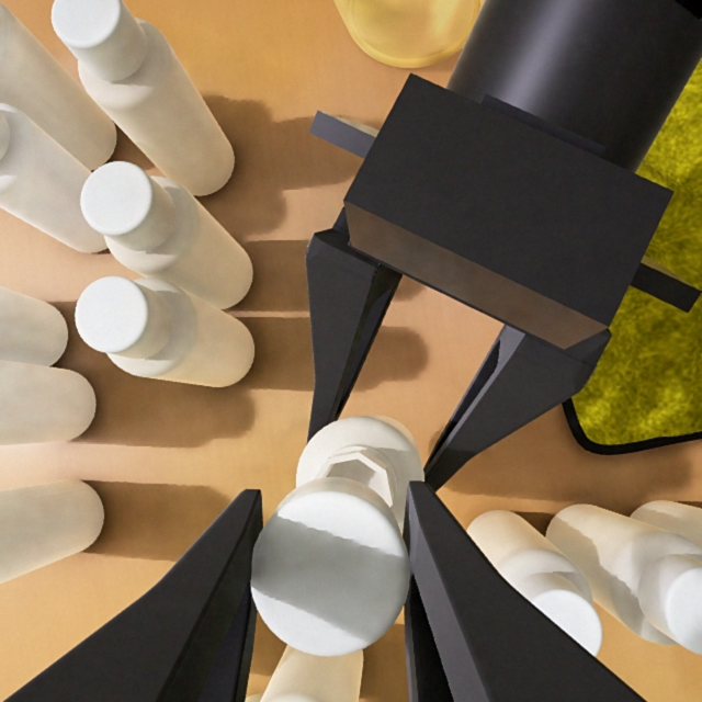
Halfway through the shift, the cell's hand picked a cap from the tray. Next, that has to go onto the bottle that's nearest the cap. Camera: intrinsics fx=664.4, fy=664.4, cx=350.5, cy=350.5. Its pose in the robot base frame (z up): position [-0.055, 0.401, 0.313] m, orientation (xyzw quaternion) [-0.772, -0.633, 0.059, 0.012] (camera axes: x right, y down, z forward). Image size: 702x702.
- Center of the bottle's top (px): (351,494)
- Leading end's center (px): (333,545)
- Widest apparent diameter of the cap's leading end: 139 px
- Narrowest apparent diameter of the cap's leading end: 135 px
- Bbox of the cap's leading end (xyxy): [265, 476, 401, 615]
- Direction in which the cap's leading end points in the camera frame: [0.00, 0.10, 1.00]
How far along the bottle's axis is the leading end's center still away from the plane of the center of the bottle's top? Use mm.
Can't tell exactly from nearly end-on: about 29 to 46 mm. A look from the side would help.
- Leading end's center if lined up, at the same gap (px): (336,516)
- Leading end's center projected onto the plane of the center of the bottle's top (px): (348,516)
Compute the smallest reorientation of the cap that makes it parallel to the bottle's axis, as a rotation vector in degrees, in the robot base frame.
[4, -1, 0]
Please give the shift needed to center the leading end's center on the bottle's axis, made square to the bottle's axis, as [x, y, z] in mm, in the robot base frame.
[-5.0, 1.6, 0.0]
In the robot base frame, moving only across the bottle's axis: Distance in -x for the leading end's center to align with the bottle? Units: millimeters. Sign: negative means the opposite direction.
5.0
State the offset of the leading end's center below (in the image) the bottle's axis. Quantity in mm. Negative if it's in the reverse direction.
5.2
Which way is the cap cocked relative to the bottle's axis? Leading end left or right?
Left
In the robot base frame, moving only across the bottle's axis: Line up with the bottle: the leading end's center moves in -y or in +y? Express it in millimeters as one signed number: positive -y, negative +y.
-1.6
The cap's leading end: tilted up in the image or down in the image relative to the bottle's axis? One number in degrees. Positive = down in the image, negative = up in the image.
0
